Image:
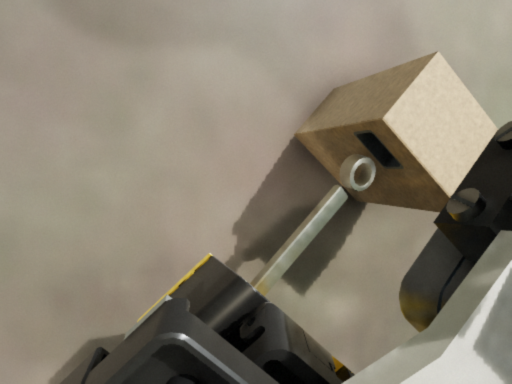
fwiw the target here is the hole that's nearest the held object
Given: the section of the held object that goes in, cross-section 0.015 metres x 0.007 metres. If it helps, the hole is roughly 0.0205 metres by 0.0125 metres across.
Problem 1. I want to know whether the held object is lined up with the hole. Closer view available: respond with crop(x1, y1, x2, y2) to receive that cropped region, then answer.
crop(270, 90, 430, 250)
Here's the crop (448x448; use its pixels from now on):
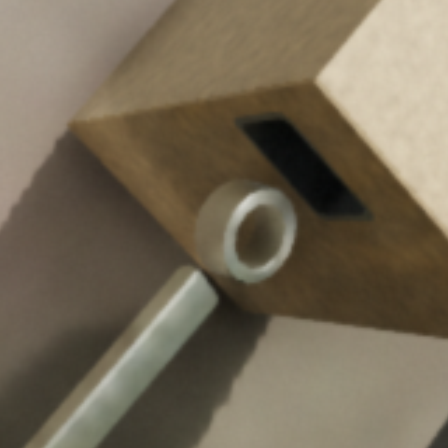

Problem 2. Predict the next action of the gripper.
Turn the held object 18 deg anticlockwise, as seen from its tail end. Then slide it straight in.
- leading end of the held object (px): (276, 195)
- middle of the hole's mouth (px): (303, 168)
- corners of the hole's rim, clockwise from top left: (238, 124), (285, 117), (370, 214), (319, 214)
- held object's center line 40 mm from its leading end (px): (106, 393)
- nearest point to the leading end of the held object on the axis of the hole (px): (279, 196)
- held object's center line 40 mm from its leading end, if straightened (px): (111, 396)
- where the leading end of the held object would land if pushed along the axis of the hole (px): (299, 167)
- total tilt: 1 deg
